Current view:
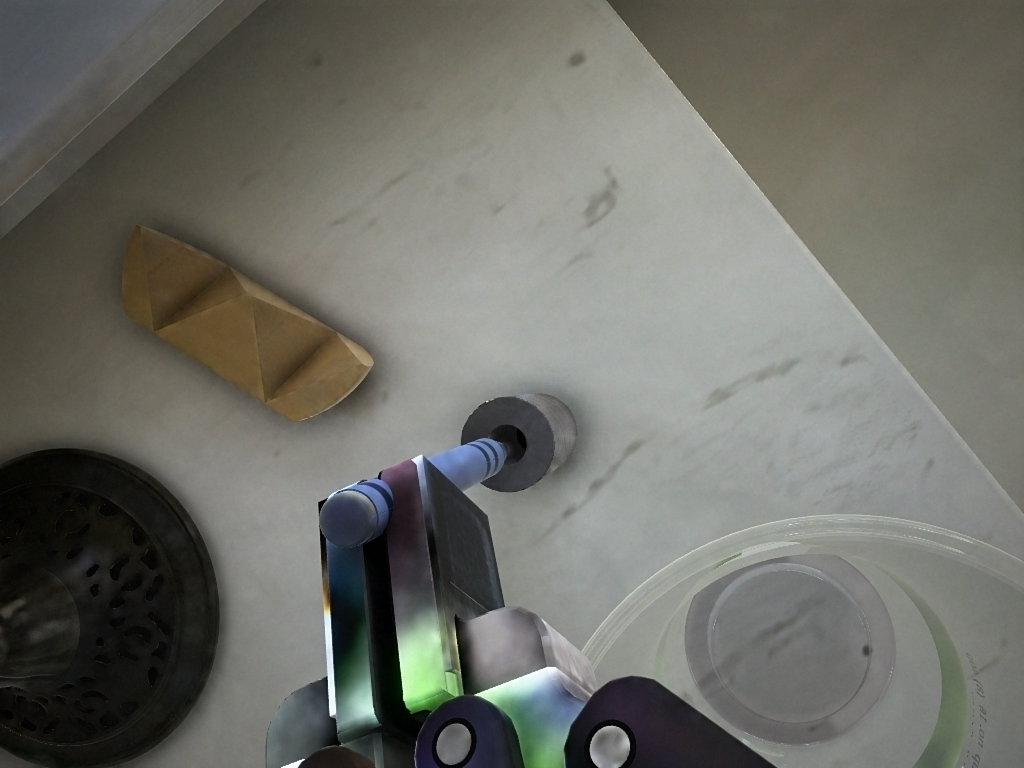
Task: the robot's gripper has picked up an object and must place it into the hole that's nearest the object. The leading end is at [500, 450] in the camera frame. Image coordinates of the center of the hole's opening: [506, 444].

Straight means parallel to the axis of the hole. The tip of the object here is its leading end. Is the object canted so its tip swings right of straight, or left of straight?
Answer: Right

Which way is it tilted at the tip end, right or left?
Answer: right

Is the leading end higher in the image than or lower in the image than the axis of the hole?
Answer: lower

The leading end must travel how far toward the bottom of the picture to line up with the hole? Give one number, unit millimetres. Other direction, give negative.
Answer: -1

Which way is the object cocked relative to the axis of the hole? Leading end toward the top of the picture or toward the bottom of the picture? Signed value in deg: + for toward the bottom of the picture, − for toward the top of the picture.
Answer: -2

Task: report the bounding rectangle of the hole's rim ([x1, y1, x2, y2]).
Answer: [487, 424, 526, 464]

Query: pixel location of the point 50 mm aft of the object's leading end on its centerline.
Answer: [425, 484]

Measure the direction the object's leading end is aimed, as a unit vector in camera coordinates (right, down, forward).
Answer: [0.24, -0.04, 0.97]

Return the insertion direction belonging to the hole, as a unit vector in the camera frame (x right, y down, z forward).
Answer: [0.18, -0.01, 0.98]

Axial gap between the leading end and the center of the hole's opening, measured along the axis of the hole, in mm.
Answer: Can't tell exactly from nearly end-on: probably 0 to 15 mm. A side view would settle it.

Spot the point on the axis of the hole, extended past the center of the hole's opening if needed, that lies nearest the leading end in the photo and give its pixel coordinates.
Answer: [500, 447]
